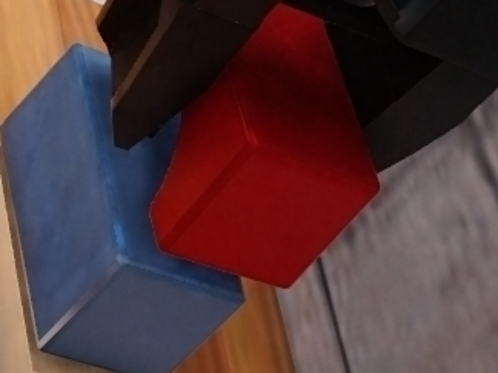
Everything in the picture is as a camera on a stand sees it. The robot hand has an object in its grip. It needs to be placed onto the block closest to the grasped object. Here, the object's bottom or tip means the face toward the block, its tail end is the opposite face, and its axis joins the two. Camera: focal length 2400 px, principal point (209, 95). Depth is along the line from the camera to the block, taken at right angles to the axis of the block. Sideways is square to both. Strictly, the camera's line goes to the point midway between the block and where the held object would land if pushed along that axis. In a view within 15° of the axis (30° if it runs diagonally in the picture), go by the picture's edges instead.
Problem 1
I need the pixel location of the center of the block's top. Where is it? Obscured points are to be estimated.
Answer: (160, 166)
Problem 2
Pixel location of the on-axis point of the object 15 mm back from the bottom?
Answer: (235, 102)
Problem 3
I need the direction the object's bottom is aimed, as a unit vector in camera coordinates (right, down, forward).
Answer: [-0.57, 0.66, 0.50]
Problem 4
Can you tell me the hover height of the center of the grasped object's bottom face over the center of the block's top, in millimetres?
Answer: 8.2
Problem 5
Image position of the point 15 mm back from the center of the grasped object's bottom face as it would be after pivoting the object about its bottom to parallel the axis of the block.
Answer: (235, 102)
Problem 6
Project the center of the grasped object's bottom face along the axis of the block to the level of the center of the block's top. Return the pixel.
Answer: (165, 181)
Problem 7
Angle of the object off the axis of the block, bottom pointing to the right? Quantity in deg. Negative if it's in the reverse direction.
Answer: 1
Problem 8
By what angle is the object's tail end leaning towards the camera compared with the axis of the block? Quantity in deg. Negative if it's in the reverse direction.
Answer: 0
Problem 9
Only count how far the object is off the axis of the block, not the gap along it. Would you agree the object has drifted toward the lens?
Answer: Yes
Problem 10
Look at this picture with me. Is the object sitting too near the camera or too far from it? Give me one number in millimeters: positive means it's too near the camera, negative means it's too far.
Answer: +2.8 mm
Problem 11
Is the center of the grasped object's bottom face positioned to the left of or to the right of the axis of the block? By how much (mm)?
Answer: 2.5 mm right
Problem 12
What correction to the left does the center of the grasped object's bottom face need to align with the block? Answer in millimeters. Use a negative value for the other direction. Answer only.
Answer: 2.5
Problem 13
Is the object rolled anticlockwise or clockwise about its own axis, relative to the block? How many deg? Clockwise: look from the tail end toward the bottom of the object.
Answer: 1° anticlockwise
